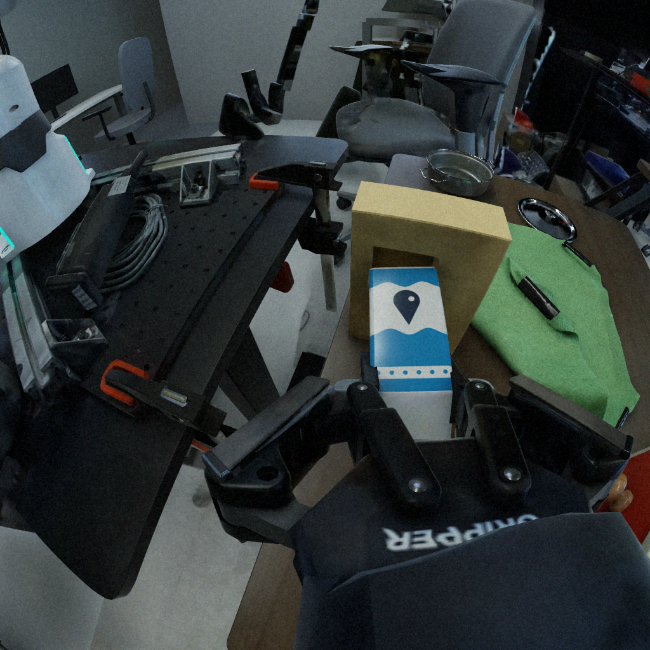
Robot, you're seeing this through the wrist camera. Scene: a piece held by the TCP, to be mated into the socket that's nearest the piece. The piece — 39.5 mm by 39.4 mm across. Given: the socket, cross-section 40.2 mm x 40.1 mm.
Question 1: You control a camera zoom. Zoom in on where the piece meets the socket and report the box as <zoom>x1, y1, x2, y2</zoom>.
<zoom>290, 200, 540, 450</zoom>
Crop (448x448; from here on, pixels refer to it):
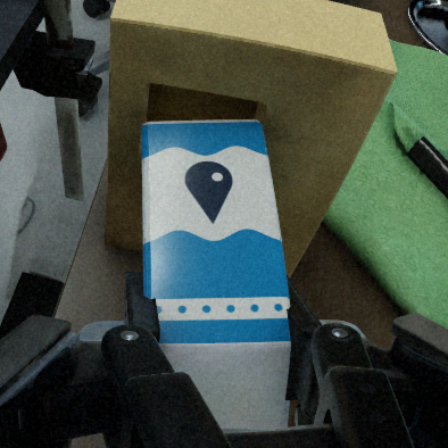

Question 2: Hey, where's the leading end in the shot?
(199, 155)

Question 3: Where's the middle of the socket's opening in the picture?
(198, 135)

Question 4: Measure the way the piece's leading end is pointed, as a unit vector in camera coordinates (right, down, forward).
[0.08, -0.84, 0.54]

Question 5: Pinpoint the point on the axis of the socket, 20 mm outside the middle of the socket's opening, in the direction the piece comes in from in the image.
(192, 180)

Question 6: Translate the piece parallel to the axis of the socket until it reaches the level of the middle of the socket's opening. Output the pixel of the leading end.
(200, 148)

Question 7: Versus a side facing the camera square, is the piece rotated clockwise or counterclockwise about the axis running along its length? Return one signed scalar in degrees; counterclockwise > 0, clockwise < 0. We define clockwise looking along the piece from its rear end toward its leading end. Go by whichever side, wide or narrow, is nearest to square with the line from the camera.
-5

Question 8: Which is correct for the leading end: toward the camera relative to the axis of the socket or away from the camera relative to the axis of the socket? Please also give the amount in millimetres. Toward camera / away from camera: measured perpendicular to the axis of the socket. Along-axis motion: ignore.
6.3 mm away

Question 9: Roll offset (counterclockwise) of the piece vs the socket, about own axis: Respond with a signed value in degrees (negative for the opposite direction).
+7

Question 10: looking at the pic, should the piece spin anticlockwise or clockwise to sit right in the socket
clockwise

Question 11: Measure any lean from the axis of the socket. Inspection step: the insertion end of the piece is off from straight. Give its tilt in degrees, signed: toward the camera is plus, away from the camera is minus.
2°

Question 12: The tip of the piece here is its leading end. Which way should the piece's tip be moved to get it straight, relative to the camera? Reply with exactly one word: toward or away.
away

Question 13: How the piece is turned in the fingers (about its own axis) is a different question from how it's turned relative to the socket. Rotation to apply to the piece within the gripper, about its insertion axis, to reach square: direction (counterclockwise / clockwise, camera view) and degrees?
clockwise, 6°

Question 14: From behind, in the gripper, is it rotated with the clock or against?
against

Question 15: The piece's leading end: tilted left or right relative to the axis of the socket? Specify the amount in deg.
10° left

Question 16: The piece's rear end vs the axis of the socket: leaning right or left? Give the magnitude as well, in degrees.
10° right
